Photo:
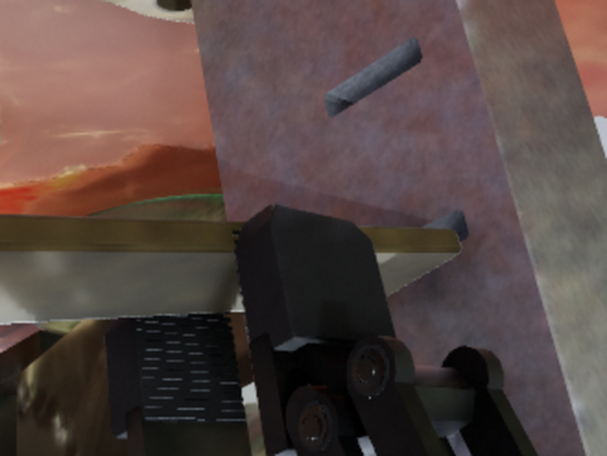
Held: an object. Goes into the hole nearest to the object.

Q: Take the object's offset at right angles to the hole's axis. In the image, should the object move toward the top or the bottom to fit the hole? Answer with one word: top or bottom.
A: top

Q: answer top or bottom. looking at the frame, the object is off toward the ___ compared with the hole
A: bottom

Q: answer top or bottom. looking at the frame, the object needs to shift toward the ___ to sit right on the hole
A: top

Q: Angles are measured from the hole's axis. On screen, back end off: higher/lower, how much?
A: Lower, 7°

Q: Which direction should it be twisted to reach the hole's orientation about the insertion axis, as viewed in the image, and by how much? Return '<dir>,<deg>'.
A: clockwise,4

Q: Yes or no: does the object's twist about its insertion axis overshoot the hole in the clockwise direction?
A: No

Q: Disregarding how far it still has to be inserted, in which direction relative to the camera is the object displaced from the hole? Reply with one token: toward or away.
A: toward

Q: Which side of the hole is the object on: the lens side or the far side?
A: the lens side
